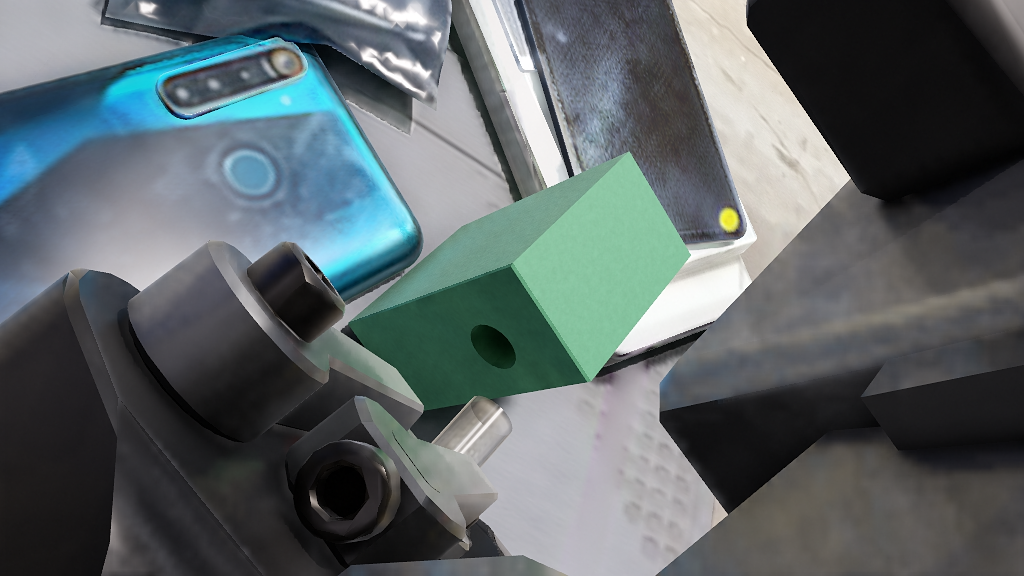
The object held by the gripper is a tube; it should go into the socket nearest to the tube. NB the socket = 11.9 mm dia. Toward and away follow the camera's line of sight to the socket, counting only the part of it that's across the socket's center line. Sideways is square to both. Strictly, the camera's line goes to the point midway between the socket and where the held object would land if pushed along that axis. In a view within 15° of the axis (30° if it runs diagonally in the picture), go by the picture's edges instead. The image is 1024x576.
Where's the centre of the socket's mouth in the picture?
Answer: (492, 347)
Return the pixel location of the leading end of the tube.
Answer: (491, 415)
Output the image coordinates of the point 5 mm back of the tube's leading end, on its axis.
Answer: (476, 432)
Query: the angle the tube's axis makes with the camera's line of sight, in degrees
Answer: 62°
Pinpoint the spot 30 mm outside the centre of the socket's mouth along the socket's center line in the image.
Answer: (405, 438)
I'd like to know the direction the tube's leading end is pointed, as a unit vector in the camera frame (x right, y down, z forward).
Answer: [0.58, -0.57, 0.58]
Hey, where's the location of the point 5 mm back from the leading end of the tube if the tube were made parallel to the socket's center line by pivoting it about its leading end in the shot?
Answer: (477, 431)
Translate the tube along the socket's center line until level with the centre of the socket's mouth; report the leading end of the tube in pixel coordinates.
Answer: (526, 376)
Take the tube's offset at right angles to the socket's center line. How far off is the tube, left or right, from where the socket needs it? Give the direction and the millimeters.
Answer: 9.6 mm right
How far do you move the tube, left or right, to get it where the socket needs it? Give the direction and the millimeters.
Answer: 9.6 mm left
